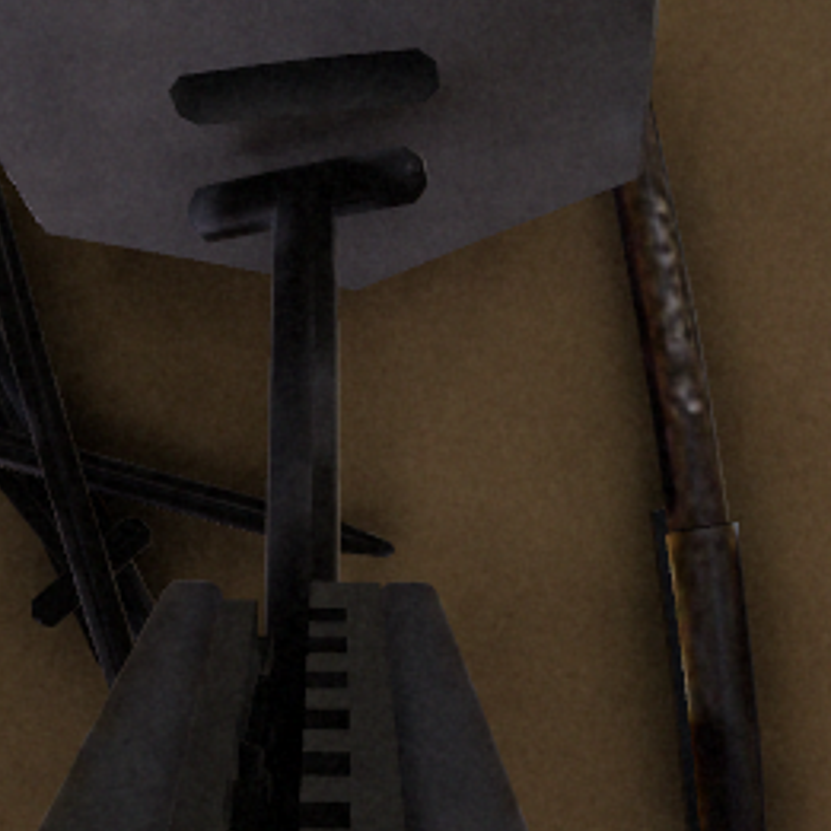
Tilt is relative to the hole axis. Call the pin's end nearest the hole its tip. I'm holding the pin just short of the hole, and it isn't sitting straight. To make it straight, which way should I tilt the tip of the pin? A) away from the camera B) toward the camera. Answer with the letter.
A
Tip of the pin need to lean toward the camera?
No
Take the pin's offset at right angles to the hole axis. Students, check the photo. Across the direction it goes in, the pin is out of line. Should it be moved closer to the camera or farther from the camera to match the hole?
Closer
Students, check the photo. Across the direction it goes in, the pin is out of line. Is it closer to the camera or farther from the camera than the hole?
Farther
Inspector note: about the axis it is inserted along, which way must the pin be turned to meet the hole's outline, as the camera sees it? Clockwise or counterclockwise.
clockwise
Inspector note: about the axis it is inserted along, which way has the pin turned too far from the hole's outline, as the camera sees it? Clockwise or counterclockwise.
counterclockwise
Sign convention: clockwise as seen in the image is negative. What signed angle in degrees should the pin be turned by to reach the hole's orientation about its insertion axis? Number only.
-11
